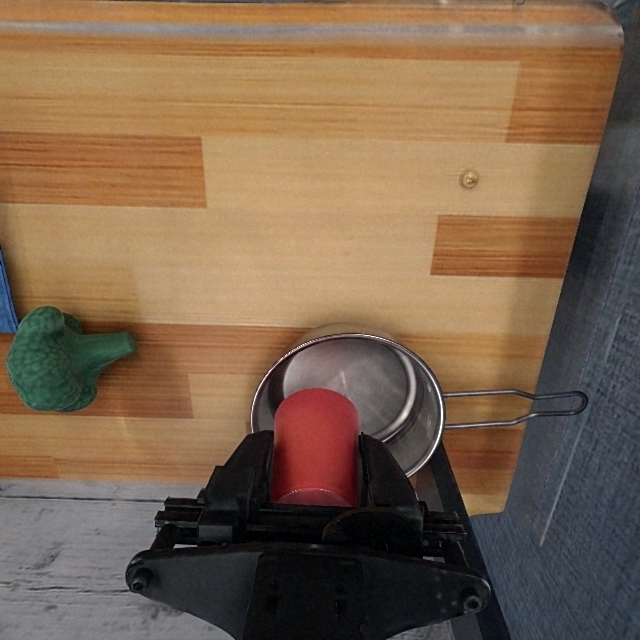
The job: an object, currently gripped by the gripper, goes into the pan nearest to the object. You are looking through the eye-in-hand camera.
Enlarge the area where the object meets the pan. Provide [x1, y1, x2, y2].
[180, 190, 560, 570]
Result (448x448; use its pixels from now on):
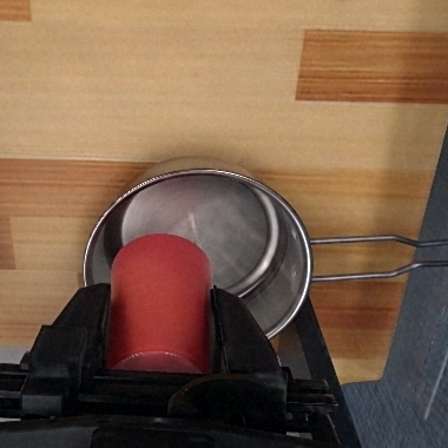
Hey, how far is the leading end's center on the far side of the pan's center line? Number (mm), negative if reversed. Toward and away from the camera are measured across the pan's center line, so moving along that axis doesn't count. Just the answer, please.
-0.6
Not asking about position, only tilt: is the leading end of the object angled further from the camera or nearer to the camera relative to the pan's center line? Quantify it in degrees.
Nearer, 4°
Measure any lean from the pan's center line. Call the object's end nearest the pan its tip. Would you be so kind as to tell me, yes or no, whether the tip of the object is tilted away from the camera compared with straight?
No
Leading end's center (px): (161, 274)
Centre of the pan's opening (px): (197, 272)
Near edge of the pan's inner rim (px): (196, 175)
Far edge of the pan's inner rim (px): (198, 353)
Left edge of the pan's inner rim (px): (91, 274)
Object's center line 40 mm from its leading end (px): (158, 354)
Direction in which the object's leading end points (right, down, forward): [0.03, -0.45, 0.90]
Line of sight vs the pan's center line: 37°
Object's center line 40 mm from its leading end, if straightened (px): (159, 348)
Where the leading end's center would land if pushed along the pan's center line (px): (162, 272)
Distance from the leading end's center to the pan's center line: 14.9 mm
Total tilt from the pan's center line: 4°
